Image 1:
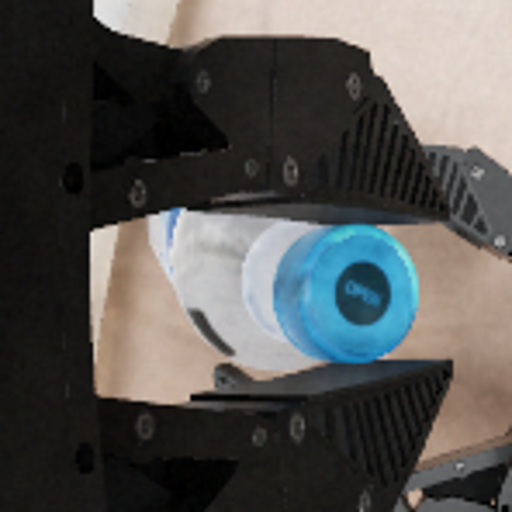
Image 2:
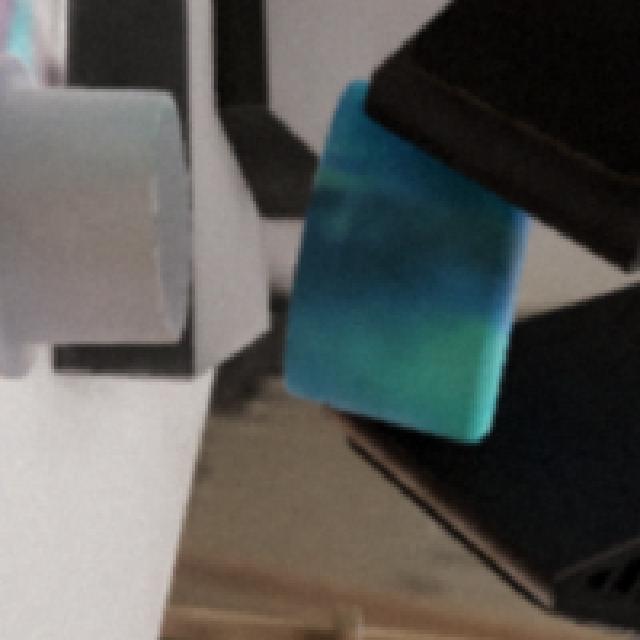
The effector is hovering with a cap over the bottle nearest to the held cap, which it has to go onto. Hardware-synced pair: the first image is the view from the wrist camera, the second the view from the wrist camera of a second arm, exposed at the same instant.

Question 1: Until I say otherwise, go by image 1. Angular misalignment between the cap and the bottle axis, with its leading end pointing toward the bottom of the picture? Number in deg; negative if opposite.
8

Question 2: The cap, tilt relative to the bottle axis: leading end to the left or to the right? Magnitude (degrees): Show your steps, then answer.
Leading end at x=331, y=293
10 mm back along its center line: x=349, y=293
If it were straight, that would be at x=342, y=302
The difference has a component of 8.2 px to the right
At about 4.24 px/mm, that's 8.2 / 4.24 = 1.9 mm
Its tail end leans asin(1.9 / 10) = 11° that way, so its leading end points to the left
Answer: Left, 11 degrees

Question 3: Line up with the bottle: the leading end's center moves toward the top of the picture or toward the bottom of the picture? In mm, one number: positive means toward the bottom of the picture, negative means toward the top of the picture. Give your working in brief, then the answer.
Leading end at x=331, y=293, bottle at x=316, y=291
Gap along the axis ≈ 13.8 mm
Pushed straight on, it lands at x=318, y=283
Its miss has a component of 7.4 px toward the top of the picture
Scale that way ≈ 4.03 px/mm
Offset = 7.4 / 4.03 = 1.8 mm
Answer: 1.8
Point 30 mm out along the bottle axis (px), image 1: x=348, y=316
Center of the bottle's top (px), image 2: x=172, y=215
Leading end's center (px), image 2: x=321, y=235
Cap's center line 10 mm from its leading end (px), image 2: x=434, y=262
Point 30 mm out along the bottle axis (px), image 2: x=510, y=218
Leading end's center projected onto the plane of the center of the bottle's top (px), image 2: x=174, y=233
